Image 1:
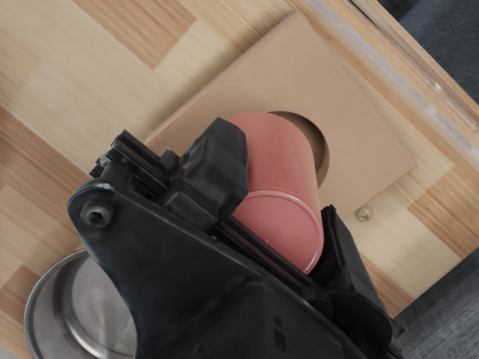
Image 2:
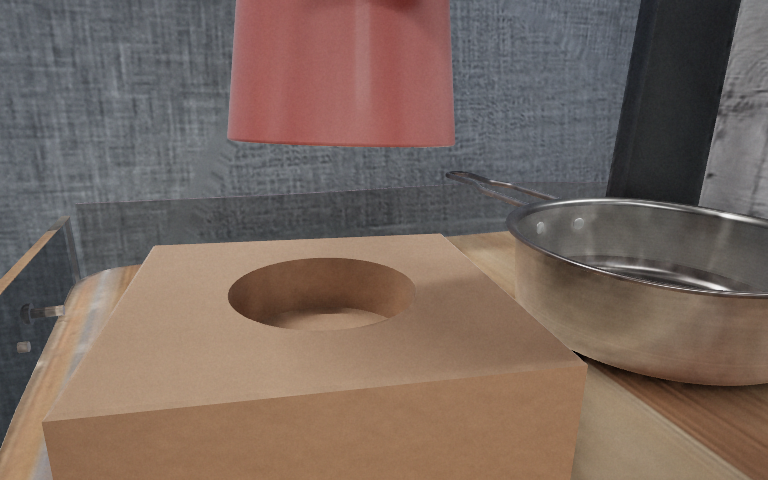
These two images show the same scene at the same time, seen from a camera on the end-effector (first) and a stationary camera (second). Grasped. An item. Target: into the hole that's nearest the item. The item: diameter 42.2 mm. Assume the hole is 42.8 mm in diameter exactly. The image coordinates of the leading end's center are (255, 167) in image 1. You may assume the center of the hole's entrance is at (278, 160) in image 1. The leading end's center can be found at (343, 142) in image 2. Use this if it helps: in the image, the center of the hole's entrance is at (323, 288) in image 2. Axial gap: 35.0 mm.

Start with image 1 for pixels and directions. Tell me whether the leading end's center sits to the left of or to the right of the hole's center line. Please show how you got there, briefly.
Leading end at (255, 167), hole at (278, 160)
Gap along the axis ≈ 35.0 mm
Pushed straight in, it lands at (254, 141)
Its miss has a component of 22.2 px to the left
Scale that way ≈ 2.38 px/mm
Offset = 22.2 / 2.38 = 9.3 mm
Answer: Left

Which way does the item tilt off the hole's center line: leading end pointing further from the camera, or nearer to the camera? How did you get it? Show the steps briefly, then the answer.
If it were straight, the item would be seen about 19° from end-on
It's seen about 23° from end-on
Its back end leans 23 - 19 = 4° further from the camera, so its leading end points nearer to the camera
Answer: Nearer

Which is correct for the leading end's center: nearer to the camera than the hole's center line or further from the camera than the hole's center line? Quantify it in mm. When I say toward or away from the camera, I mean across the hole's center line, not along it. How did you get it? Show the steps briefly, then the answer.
Image 1: leading end at (255, 167), hole at (278, 160)
Image 2: leading end at (343, 142), hole at (323, 288)
Let g be the gap along the axis, d the offset away from image 1's camera, and s the offset to the right in image 1
s ≈ -9.3 mm
In image 1 it looks 1.0 mm out along the axis: 0.31 g + 0.95 d + 0.06 s = 1.0
In image 2 it looks 27.4 mm out along the axis: 0.92 g + 0.34 d + 0.17 s = 27.4
Solving: g = 35.1 mm, d = -9.8 mm
Answer: Nearer, 9.8 mm
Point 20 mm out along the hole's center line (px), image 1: (281, 176)
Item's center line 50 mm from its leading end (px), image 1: (264, 238)
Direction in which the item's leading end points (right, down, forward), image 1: [-0.03, -0.41, 0.91]
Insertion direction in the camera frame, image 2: [-0.02, 0.96, 0.30]
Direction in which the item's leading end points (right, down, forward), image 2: [-0.03, 0.98, 0.21]
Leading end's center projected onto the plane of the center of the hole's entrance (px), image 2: (343, 311)

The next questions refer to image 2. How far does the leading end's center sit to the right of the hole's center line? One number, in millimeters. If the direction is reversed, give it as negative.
+4.2

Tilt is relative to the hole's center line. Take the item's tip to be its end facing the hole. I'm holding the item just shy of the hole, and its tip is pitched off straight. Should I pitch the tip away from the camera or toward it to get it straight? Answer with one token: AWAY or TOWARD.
AWAY

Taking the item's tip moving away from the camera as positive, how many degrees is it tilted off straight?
-5°
